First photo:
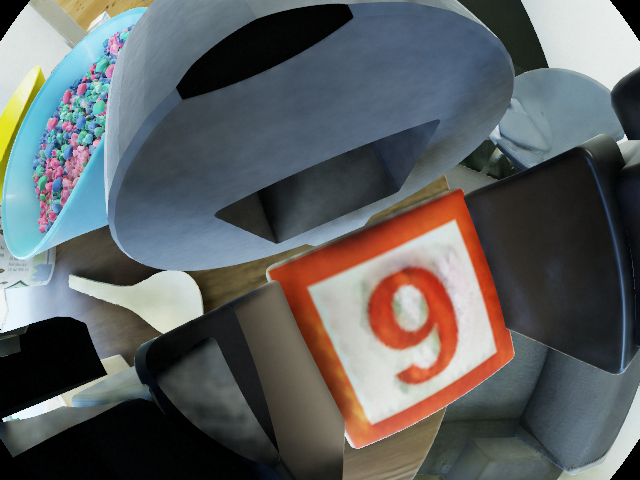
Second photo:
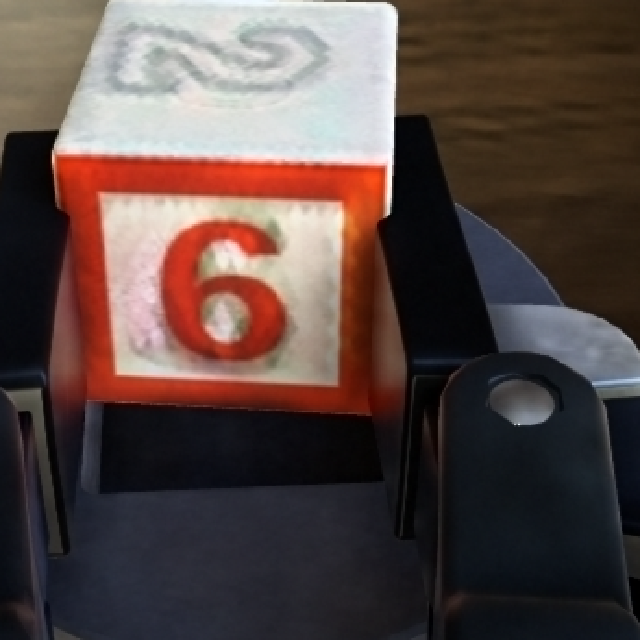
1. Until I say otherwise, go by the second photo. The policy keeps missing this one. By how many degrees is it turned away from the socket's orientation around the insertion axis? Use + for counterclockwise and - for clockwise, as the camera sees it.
-8°
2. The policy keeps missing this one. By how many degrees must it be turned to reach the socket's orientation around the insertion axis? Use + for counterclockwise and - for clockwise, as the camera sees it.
8°
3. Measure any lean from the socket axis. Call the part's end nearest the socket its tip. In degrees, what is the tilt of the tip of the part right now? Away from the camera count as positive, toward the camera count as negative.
-6°
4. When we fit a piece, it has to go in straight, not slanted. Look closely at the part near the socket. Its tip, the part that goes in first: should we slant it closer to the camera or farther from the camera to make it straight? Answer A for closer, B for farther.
B
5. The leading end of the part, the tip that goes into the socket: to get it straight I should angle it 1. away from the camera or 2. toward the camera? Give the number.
1
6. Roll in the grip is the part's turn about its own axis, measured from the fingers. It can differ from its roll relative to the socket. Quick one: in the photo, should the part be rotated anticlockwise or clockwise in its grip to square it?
It should be rotated anticlockwise in its grip.
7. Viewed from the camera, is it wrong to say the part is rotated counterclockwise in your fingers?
Yes
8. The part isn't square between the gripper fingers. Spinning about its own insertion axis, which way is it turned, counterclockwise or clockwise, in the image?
clockwise
